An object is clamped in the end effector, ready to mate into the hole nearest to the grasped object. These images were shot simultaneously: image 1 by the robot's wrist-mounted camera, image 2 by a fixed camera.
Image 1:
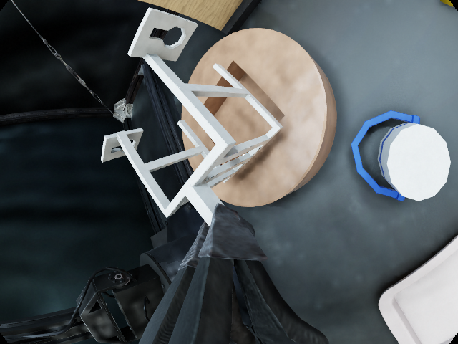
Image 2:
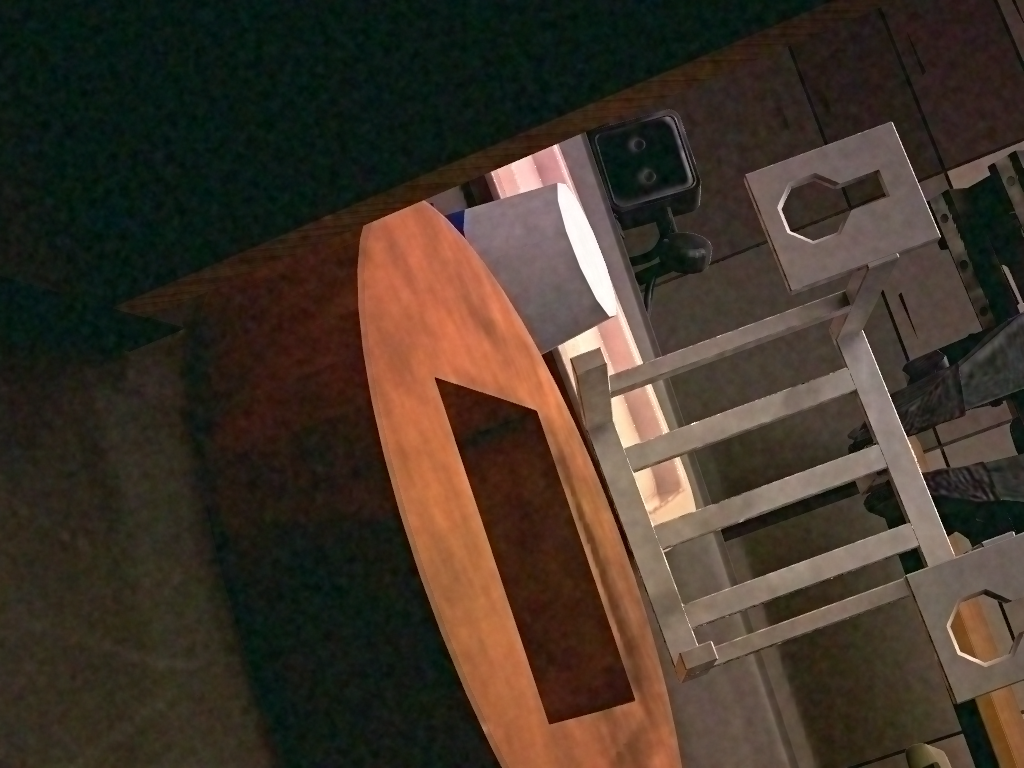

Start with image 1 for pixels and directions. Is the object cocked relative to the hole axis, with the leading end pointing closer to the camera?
No
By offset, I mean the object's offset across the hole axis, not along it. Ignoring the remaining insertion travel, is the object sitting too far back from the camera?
No.
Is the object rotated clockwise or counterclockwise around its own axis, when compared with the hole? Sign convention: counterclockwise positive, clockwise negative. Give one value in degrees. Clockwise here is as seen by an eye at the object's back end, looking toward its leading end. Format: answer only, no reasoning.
-1
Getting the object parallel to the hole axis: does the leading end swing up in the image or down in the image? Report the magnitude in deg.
7° down
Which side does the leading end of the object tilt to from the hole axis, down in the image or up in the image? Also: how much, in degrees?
7° up
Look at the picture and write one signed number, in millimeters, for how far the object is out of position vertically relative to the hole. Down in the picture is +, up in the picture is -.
+8.6 mm
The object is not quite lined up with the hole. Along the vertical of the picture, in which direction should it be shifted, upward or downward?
Upward
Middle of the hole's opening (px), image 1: (232, 114)
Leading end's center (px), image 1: (224, 123)
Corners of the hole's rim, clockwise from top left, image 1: (233, 60), (285, 115), (231, 172), (196, 115)
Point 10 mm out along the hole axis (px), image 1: (224, 113)
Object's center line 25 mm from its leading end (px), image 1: (204, 127)
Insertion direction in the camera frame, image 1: [0.68, -0.13, 0.72]
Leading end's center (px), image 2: (628, 532)
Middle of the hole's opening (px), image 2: (542, 550)
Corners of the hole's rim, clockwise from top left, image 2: (434, 376), (536, 410), (636, 701), (549, 725)
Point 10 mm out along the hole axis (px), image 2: (584, 535)
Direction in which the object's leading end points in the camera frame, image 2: [-0.94, 0.34, 0.00]
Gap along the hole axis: 17.0 mm
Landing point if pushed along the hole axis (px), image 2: (558, 557)
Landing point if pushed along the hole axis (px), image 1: (238, 124)
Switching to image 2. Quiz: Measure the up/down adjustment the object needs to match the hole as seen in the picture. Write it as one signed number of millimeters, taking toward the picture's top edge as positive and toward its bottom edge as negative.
+2.6 mm
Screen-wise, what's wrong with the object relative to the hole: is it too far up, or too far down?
It's too far down on the screen.
